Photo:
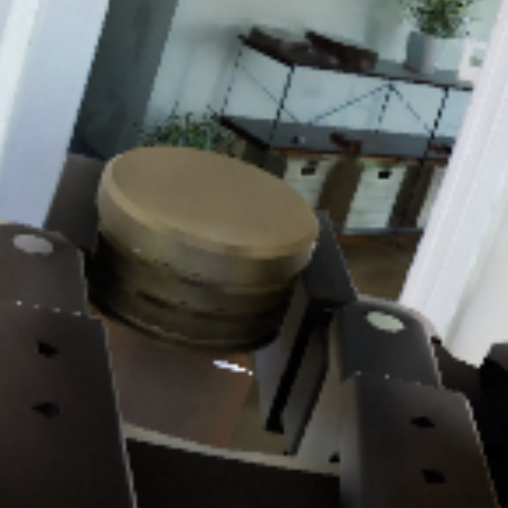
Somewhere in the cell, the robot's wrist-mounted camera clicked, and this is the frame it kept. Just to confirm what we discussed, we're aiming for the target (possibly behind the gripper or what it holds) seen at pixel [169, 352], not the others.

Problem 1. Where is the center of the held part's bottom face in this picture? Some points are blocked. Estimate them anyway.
(182, 293)

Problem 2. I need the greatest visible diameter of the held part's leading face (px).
215

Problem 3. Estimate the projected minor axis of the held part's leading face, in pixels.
107

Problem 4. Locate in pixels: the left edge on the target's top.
(85, 324)

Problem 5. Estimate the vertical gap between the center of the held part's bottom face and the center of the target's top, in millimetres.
8.0

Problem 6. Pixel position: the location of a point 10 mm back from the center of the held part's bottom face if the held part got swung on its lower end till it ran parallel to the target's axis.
(202, 232)

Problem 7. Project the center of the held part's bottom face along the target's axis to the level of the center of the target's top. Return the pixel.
(167, 339)

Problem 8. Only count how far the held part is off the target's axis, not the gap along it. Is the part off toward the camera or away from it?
away

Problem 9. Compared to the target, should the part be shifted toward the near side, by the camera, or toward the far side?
Toward the near side, 3.7 mm.

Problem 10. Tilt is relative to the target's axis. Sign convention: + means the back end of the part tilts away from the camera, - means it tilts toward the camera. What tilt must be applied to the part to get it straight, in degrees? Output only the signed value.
+6.4
